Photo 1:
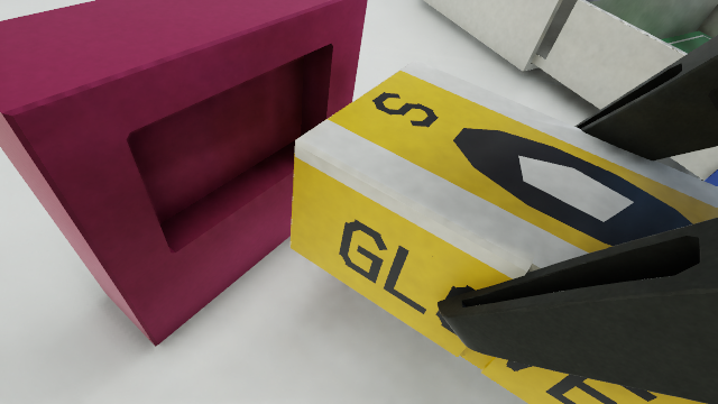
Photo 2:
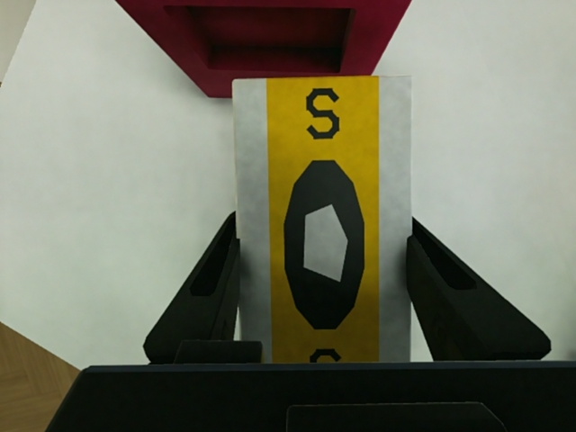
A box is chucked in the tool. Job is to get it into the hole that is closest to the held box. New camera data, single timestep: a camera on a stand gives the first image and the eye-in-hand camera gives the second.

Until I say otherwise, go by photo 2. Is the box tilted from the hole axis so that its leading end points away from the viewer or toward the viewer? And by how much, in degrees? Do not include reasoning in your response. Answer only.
away, 1.3°
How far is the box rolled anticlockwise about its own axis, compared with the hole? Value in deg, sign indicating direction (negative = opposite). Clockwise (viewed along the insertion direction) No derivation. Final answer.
-3.0
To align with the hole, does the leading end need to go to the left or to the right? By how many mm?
left, 24.2 mm
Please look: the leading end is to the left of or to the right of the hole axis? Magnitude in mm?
right, 24.2 mm
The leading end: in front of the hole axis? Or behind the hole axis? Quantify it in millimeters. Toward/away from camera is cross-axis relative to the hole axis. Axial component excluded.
in front, 0.7 mm
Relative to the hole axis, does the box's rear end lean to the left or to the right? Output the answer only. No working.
right
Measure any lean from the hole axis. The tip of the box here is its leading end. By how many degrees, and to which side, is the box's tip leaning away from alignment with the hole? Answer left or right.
4.4 degrees, left
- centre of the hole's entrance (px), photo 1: (255, 145)
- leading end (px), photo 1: (354, 148)
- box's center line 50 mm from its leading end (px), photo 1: (490, 219)
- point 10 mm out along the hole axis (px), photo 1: (277, 161)
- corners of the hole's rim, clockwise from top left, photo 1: (124, 135), (333, 42), (323, 151), (171, 255)
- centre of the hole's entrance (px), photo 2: (266, 45)
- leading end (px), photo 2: (316, 99)
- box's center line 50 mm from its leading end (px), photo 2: (317, 208)
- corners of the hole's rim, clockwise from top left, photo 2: (160, 5), (357, 8), (339, 73), (208, 69)
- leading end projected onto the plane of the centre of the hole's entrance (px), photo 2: (320, 48)
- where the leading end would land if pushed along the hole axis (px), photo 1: (306, 118)
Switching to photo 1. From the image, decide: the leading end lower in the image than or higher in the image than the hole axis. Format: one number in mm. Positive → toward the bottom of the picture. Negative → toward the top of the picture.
-17.2
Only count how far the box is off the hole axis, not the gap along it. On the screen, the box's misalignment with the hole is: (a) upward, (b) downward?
(a) upward
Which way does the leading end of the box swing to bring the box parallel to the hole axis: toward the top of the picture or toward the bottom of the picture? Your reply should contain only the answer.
up
